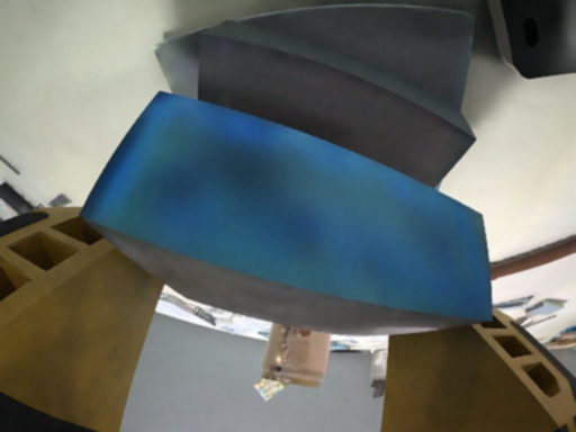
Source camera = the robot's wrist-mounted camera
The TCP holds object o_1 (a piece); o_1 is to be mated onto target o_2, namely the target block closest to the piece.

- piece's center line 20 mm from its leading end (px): (289, 302)
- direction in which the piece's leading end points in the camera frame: [0.19, -0.87, 0.46]

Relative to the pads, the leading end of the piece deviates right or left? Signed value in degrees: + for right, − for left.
0

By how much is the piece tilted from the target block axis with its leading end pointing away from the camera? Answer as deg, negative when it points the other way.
-8
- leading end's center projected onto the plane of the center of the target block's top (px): (316, 162)
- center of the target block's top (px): (317, 161)

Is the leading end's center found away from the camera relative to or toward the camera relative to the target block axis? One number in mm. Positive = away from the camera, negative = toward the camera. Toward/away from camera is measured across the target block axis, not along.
0.5

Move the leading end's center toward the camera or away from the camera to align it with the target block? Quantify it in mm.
toward, 0.5 mm
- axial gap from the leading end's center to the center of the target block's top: 29.7 mm
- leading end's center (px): (303, 232)
